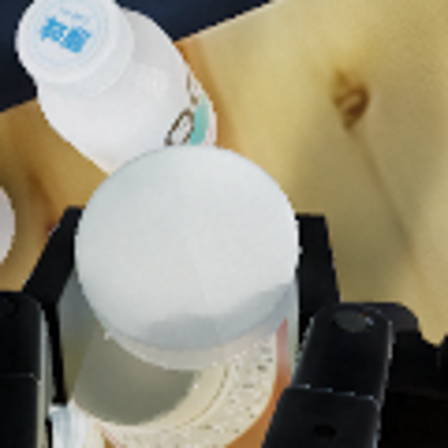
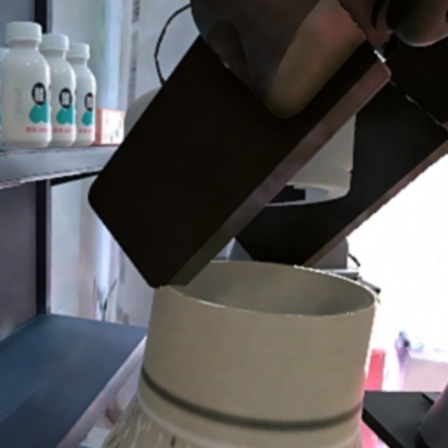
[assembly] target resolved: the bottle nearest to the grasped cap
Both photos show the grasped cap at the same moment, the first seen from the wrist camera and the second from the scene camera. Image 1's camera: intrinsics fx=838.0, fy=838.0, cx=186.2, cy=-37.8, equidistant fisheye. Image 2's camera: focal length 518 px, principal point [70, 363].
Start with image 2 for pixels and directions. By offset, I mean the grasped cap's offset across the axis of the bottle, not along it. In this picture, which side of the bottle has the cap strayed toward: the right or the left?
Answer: It has strayed toward the left.
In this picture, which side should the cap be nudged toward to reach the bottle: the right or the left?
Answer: It should be nudged toward the right.
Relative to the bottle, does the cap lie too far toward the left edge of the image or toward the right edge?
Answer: It lies too far toward the left edge.
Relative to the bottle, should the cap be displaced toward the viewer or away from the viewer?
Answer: Toward the viewer
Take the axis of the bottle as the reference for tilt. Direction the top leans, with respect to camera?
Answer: Away from the camera.
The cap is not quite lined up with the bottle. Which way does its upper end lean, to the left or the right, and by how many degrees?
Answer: To the left, 5°
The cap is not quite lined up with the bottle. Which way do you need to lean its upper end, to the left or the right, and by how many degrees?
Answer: To the right, 5°
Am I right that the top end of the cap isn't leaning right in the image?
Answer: Yes
